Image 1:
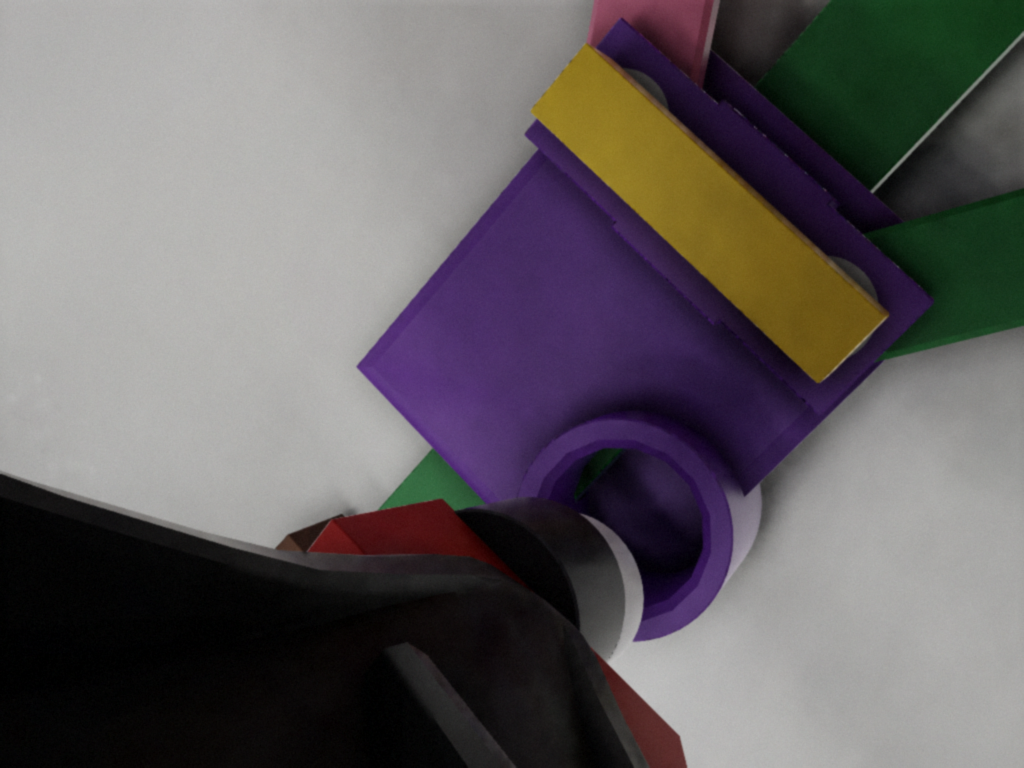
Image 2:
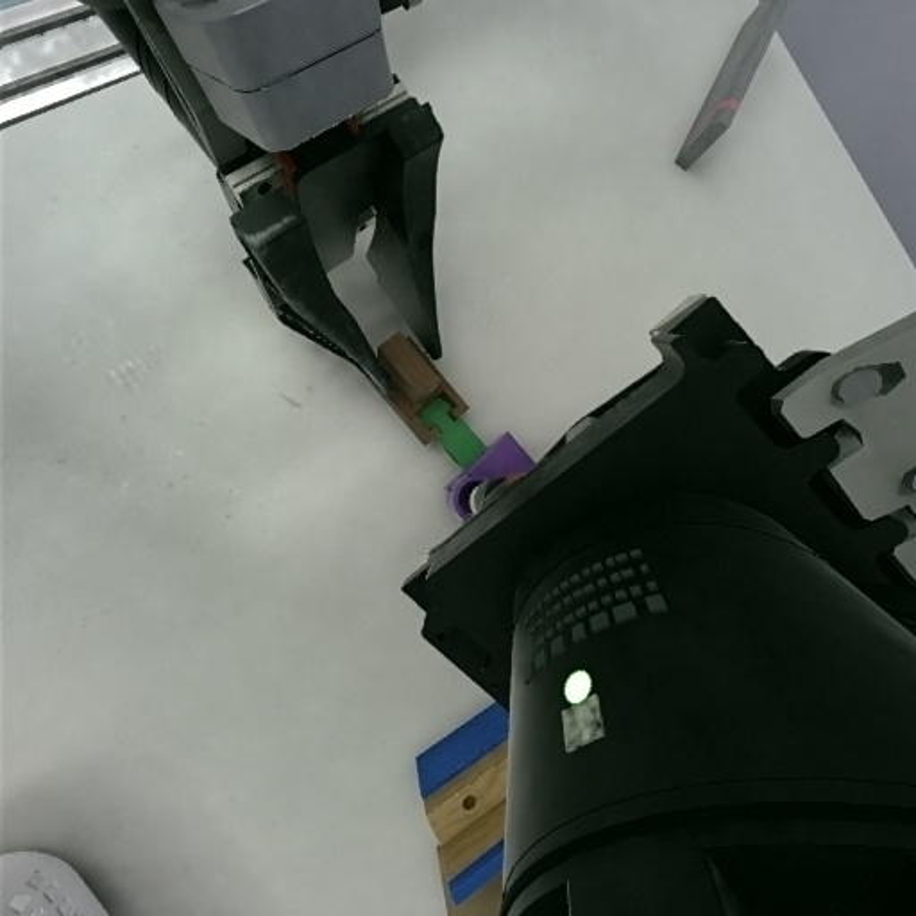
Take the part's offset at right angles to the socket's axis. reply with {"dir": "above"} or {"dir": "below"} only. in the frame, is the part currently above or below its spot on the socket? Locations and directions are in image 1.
{"dir": "below"}
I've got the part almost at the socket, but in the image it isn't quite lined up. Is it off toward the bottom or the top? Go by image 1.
bottom
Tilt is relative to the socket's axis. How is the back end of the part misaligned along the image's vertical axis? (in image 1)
Tilted up
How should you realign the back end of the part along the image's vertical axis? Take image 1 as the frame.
Tilt it down
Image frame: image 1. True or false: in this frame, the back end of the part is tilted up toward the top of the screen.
True
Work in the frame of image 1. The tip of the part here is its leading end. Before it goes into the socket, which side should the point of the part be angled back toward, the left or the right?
It should be angled back toward the left.
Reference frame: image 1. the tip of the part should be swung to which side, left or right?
left
